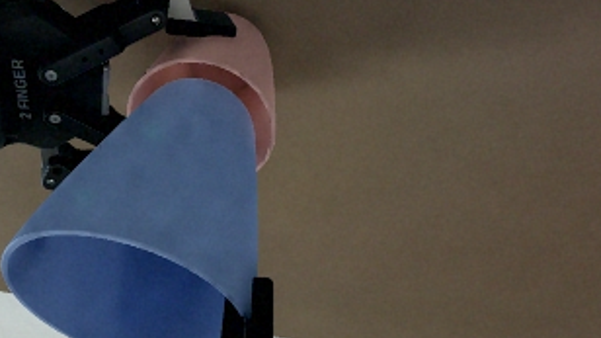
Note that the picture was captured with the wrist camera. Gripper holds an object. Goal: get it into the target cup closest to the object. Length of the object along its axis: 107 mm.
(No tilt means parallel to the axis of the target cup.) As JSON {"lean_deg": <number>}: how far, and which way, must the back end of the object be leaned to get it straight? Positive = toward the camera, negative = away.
{"lean_deg": 1.9}
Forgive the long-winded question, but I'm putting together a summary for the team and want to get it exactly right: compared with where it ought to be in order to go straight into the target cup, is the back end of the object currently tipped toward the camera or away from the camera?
Away
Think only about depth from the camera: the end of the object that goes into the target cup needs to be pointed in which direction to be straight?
Away from the camera
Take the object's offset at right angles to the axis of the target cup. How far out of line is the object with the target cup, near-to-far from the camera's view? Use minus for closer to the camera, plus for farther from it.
-4.6 mm
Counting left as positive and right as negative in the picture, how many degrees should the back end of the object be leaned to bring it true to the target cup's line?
-1.6°
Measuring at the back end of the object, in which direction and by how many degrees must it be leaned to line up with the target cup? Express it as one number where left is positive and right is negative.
-1.6°
